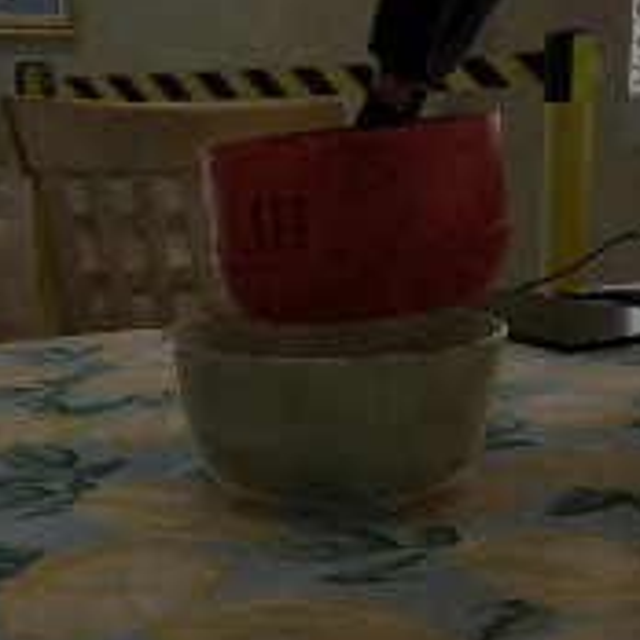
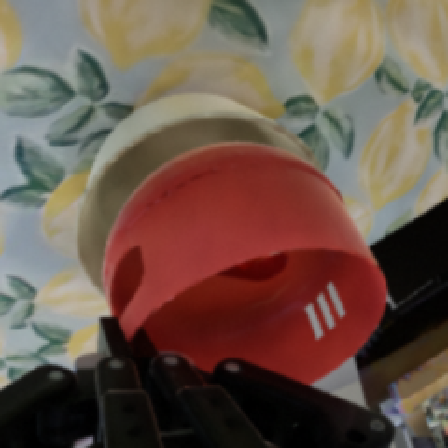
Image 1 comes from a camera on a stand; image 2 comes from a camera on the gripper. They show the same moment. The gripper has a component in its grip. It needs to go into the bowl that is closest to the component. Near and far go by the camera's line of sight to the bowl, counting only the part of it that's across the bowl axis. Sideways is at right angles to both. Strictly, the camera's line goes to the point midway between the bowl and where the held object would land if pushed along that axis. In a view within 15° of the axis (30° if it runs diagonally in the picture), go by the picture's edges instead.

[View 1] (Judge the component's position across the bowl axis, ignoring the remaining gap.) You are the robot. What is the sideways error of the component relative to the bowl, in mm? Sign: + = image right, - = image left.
+13 mm
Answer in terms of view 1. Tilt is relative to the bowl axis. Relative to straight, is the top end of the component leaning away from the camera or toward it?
It leans 1.7 degrees toward the camera.
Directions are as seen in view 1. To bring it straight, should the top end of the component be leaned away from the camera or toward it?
Lean it 1.7 degrees away from the camera.
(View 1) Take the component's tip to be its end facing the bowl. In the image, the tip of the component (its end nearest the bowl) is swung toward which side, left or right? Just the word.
right
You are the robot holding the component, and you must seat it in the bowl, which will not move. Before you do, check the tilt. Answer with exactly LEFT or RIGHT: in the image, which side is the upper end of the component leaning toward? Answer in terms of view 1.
LEFT
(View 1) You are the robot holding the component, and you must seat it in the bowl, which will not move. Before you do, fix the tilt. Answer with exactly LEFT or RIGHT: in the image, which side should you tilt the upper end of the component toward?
RIGHT
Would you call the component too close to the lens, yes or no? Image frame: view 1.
Yes
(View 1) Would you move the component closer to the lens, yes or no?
No
